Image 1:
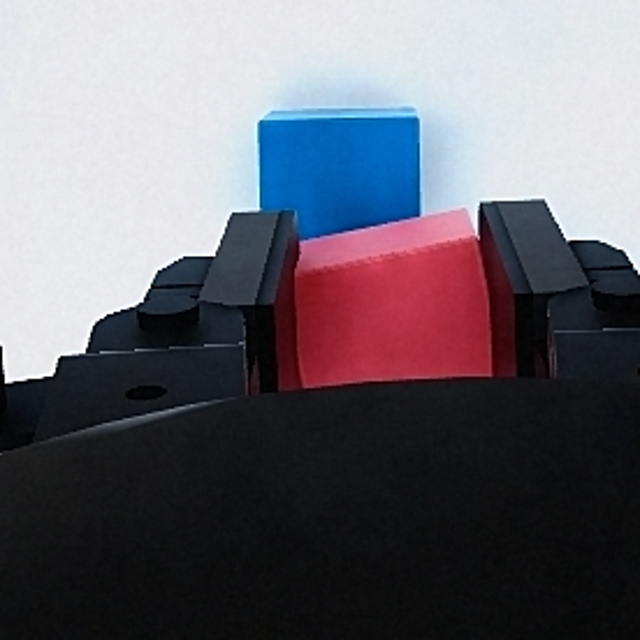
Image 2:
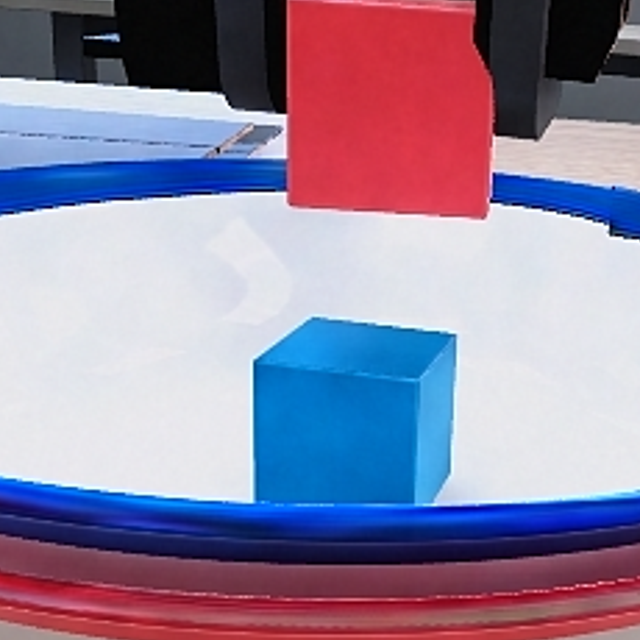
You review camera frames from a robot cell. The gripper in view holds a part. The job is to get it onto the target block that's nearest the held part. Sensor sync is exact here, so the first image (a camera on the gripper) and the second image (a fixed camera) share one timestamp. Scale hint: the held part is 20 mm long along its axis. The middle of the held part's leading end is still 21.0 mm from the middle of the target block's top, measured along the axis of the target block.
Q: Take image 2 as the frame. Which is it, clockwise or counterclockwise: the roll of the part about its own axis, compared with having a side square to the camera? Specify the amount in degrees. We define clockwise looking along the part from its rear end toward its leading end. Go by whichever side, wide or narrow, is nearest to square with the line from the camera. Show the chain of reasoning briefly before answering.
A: Across its leading end, its midline runs from (303, 189) to (489, 201)
Square to the camera, that would run from (302, 190) to (489, 199)
So it's rolled about 5° clockwise
So: Clockwise, 5 degrees
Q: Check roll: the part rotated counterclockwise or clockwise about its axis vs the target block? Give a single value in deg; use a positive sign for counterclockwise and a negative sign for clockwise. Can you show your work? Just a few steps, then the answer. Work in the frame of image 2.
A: Across its leading end, its midline runs from (303, 189) to (489, 201)
Matched to the target block, that would run from (307, 185) to (488, 204)
So it's rolled about 10° counterclockwise
So: 10
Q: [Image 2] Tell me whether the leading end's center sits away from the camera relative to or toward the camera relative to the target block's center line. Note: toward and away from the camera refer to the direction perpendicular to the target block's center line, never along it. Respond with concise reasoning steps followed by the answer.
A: Leading end at (396, 195), target block at (360, 344)
Gap along the axis ≈ 21.0 mm
Pushed straight on, it lands at (391, 376)
Its miss has a component of 31.1 px toward the camera
Scale that way ≈ 2.66 px/mm
Offset = 31.1 / 2.66 = 11.7 mm
So: Toward
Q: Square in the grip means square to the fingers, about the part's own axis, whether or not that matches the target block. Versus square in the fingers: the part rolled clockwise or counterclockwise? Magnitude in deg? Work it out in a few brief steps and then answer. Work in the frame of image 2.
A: Across its leading end, its midline runs from (303, 189) to (489, 201)
Square in the fingers, that would run from (307, 186) to (488, 204)
So it's rolled about 9° counterclockwise
So: Counterclockwise, 9 degrees
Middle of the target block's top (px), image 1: (340, 198)
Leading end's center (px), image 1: (396, 310)
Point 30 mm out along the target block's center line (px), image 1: (331, 232)
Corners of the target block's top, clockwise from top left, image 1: (256, 119), (419, 115), (423, 278), (260, 281)
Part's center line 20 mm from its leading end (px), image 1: (397, 351)
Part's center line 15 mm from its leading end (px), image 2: (400, 53)
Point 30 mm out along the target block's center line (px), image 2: (366, 97)
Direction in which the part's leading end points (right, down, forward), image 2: [-0.07, 0.94, 0.34]
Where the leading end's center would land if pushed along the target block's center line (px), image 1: (396, 278)
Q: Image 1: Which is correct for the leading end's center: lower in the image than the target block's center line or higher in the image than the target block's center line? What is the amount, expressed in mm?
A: Lower, 10.0 mm
